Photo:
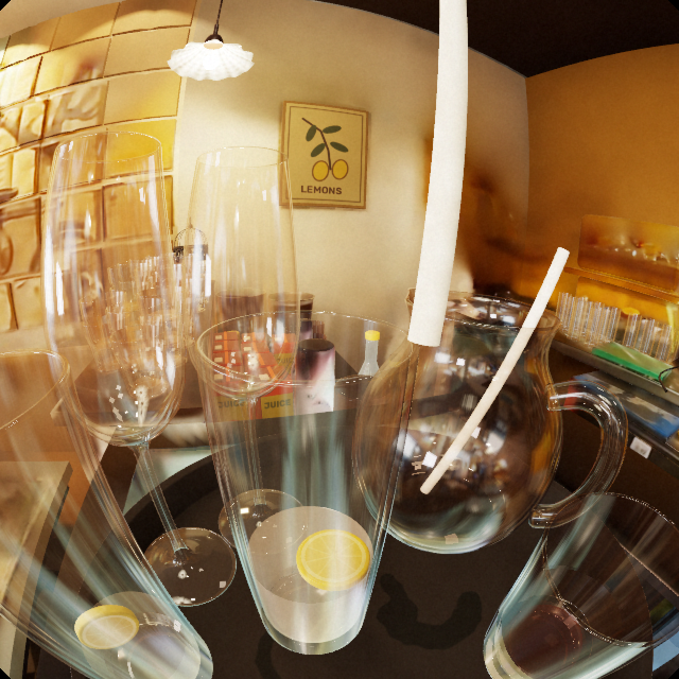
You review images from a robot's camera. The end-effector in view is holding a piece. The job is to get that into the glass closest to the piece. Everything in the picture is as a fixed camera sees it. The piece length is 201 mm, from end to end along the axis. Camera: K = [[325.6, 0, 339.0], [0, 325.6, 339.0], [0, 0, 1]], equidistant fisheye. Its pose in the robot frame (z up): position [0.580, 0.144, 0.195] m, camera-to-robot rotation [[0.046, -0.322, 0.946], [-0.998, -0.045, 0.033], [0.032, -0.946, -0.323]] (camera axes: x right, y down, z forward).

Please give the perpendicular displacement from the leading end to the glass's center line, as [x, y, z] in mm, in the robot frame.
[9.0, 29.4, 0.0]
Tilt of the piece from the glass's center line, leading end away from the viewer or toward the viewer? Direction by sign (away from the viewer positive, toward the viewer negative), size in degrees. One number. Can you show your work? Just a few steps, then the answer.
If it were straight, the piece would be seen about 72° from end-on
It's seen about 79° from end-on
Its back end leans 79 - 72 = 7° away from the viewer, so its leading end points toward the viewer
So: -7
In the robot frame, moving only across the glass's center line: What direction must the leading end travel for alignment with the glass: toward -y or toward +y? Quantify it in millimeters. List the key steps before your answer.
Move to the right ≈ -29.8 mm, along [-0.04, -1.00, 0.00]
Move away from the viewer ≈ 7.8 mm, along [1.00, -0.04, 0.00]
y: -29.8 × -1.0 + 7.8 × -0.04 = 29.5 mm
So: 29.5 mm +y
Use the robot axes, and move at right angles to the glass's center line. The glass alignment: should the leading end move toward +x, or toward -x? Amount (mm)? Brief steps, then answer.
Move to the right ≈ -29.8 mm, along [-0.04, -1.00, 0.00]
Move away from the viewer ≈ 7.8 mm, along [1.00, -0.04, 0.00]
x: -29.8 × -0.04 + 7.8 × 1.0 = 9.0 mm
So: 9.0 mm +x
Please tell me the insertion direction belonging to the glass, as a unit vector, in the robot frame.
[0.00, 0.00, -1.00]
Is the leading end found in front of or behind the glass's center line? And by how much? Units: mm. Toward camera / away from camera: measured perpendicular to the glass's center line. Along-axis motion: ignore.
7.8 mm in front
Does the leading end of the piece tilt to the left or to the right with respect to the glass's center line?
left
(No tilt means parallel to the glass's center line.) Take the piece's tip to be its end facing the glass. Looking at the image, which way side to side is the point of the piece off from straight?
Left
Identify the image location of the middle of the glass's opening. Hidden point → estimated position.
[307, 336]
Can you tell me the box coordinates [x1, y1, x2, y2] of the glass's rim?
[201, 311, 411, 382]
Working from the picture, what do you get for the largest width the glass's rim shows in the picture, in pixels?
210
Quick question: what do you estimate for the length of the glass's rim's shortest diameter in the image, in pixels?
71
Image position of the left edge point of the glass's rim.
[212, 331]
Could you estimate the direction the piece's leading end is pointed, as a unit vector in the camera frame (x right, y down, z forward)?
[-0.13, 0.97, 0.22]
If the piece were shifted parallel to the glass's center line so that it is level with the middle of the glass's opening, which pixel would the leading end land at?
[422, 353]
